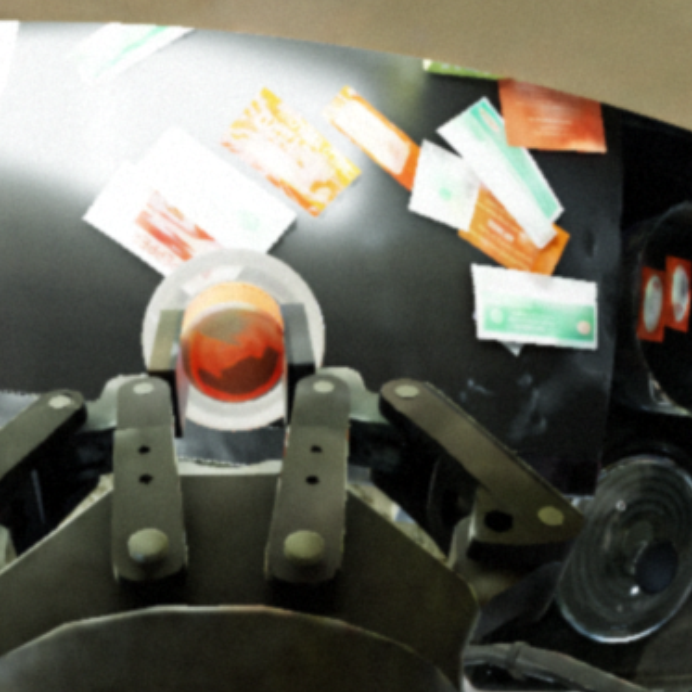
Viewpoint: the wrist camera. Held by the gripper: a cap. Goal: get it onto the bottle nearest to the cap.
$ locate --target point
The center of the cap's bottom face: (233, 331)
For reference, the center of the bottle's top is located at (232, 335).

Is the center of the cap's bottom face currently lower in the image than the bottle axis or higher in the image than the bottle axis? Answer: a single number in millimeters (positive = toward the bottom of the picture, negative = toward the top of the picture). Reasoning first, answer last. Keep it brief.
Lower end at (233, 331), bottle at (232, 335)
Gap along the axis ≈ 13.6 mm
Pushed straight on, it lands at (233, 333)
Its miss has a component of 2.1 px toward the top of the picture
Scale that way ≈ 3.3 px/mm
Offset = 2.1 / 3.3 = 0.6 mm
=> -0.6
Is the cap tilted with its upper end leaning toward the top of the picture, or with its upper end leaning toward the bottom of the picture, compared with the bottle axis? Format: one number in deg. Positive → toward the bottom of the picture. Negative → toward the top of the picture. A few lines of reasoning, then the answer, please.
Lower end at (233, 331)
10 mm back along its center line: (233, 344)
If it were straight, that would be at (232, 330)
The difference has a component of 14.4 px toward the bottom of the picture
At about 3.72 px/mm, that's 14.4 / 3.72 = 3.9 mm
Its upper end leans asin(3.9 / 10) = 23° that way, so its lower end points toward the top of the picture
=> 23
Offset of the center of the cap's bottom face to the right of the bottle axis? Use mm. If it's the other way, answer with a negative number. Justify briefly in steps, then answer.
Lower end at (233, 331), bottle at (232, 335)
Gap along the axis ≈ 13.6 mm
Pushed straight on, it lands at (233, 333)
Its miss has a component of 1.8 px right
Scale that way ≈ 3.3 px/mm
Offset = 1.8 / 3.3 = 0.5 mm
=> 0.5
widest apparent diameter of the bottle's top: 109 px
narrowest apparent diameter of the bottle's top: 107 px
